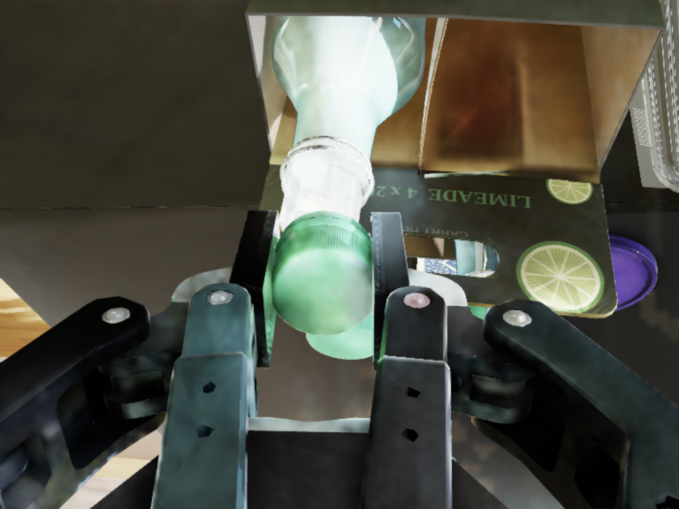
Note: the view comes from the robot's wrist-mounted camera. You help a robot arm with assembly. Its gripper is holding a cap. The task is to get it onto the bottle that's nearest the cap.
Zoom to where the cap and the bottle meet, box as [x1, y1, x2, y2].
[220, 160, 410, 350]
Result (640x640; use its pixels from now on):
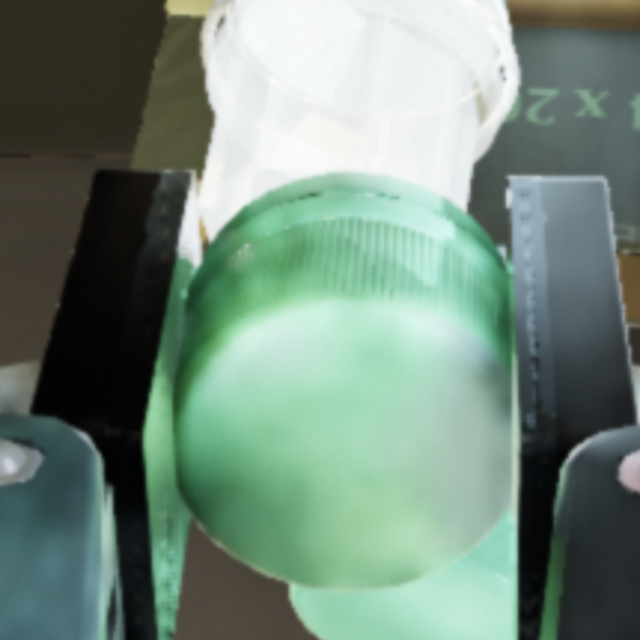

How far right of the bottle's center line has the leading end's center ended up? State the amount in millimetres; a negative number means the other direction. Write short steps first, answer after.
Leading end at [353, 315], bottle at [329, 238]
Gap along the axis ≈ 6.6 mm
Pushed straight on, it lands at [365, 245]
Its miss has a component of 36.6 px right
Scale that way ≈ 12.89 px/mm
Offset = 36.6 / 12.89 = 2.8 mm
Answer: 2.8

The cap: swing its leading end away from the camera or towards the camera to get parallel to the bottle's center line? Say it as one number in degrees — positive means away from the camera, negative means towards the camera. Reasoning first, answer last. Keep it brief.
If it were straight, the cap would be seen about 56° from end-on
It's seen about 31° from end-on
Its back end leans 56 - 31 = 25° towards the camera, so its leading end points away from the camera
Answer: -25

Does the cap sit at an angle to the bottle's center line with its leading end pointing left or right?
left

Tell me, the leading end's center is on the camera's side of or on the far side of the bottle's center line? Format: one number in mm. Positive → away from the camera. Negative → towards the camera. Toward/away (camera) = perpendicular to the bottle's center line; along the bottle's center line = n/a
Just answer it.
0.2
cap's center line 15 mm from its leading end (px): [346, 425]
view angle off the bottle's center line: 54 deg
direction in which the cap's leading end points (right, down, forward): [0.02, -0.52, 0.86]
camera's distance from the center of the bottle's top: 17.5 cm
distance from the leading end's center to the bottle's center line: 2.8 mm
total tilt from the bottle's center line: 25 deg
